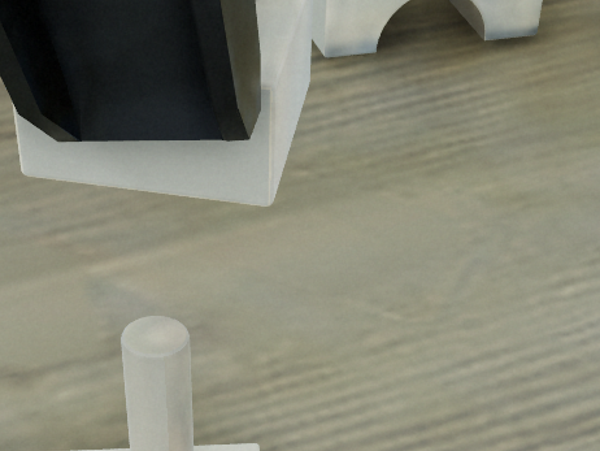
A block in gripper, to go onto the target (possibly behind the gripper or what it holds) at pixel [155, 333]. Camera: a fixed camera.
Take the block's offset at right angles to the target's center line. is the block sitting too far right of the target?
yes

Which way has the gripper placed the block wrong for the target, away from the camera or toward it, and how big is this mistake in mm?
Away from the camera, 3 mm.

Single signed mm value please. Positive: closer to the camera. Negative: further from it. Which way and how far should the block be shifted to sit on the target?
3
